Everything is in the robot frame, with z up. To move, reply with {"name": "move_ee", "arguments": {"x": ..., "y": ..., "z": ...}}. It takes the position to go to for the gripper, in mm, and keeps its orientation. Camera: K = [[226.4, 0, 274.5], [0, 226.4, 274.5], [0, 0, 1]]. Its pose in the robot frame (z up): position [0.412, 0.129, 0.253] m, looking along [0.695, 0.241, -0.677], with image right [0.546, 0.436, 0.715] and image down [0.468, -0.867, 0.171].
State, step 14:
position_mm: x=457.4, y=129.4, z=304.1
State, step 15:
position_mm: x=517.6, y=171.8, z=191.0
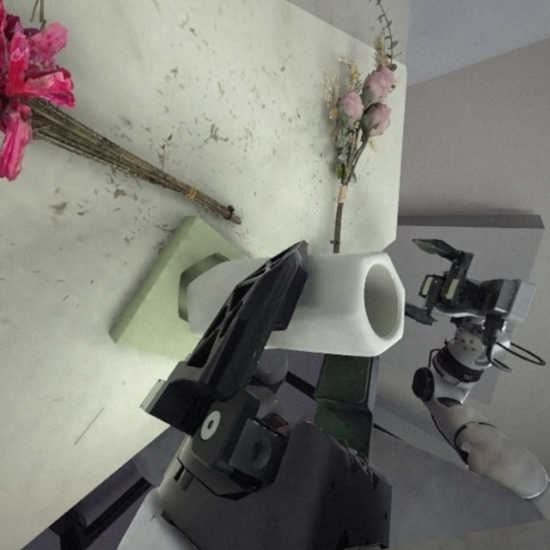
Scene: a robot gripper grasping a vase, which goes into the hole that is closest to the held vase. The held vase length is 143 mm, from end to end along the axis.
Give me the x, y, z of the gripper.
x=517.6, y=171.8, z=191.0

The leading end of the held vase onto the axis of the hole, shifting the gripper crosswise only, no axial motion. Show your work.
Now at x=517.6, y=171.8, z=191.0
Move by x=-3.2, y=5.8, z=0.0
x: 517.6 - 3.2 = 514.4
y: 171.8 + 5.8 = 177.6
z: 191.0 + 0.0 = 191.0
Answer: {"name": "move_ee", "arguments": {"x": 514.4, "y": 177.6, "z": 191.0}}

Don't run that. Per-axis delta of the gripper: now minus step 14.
x=60.2, y=42.4, z=-113.1

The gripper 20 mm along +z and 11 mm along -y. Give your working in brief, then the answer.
Now at x=517.6, y=171.8, z=191.0
Move by x=0.0, y=-11.0, z=20.0
x: 517.6 + 0.0 = 517.6
y: 171.8 - 11.0 = 160.8
z: 191.0 + 20.0 = 211.0
Answer: {"name": "move_ee", "arguments": {"x": 517.6, "y": 160.8, "z": 211.0}}
